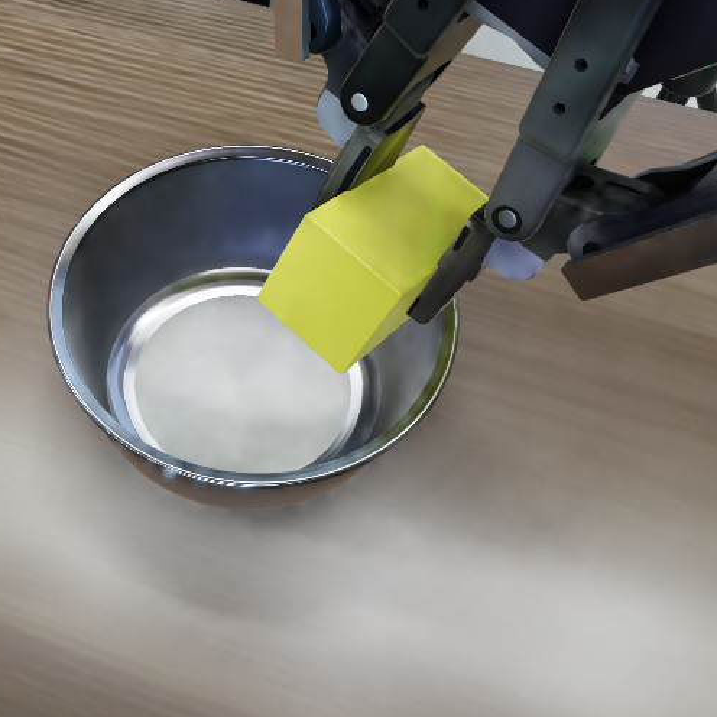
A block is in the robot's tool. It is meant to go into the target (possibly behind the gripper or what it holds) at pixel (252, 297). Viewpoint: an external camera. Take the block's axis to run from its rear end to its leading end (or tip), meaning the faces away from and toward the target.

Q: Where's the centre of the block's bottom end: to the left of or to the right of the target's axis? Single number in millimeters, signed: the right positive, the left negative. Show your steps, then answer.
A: Leading end at (356, 293), target at (252, 297)
Gap along the axis ≈ 15.5 mm
Pushed straight in, it lands at (347, 325)
Its miss has a component of 98.5 px to the right
Scale that way ≈ 3.53 px/mm
Offset = 98.5 / 3.53 = 27.9 mm
Final answer: 27.9

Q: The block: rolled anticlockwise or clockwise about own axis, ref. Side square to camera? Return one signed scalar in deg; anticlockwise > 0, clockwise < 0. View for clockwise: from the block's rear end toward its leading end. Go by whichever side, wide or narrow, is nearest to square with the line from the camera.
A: -11

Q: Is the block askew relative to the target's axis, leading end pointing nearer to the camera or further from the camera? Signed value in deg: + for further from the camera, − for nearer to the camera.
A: -14

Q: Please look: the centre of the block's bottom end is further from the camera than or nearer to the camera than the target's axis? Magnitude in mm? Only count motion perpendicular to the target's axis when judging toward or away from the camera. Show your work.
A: Leading end at (356, 293), target at (252, 297)
Gap along the axis ≈ 15.5 mm
Pushed straight in, it lands at (347, 325)
Its miss has a component of 12.1 px nearer to the camera
Scale that way ≈ 2.89 px/mm
Offset = 12.1 / 2.89 = 4.2 mm
Final answer: 4.2 mm nearer

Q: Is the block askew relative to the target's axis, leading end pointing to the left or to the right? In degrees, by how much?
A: 18° left

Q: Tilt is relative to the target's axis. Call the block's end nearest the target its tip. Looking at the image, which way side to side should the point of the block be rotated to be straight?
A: Right
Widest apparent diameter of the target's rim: 392 px
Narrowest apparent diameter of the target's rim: 323 px
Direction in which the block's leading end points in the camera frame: [-0.33, 0.59, 0.74]
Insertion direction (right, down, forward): [0.02, 0.48, 0.88]
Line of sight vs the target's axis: 36°
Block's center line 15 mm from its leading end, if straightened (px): (365, 258)
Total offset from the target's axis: 28.2 mm
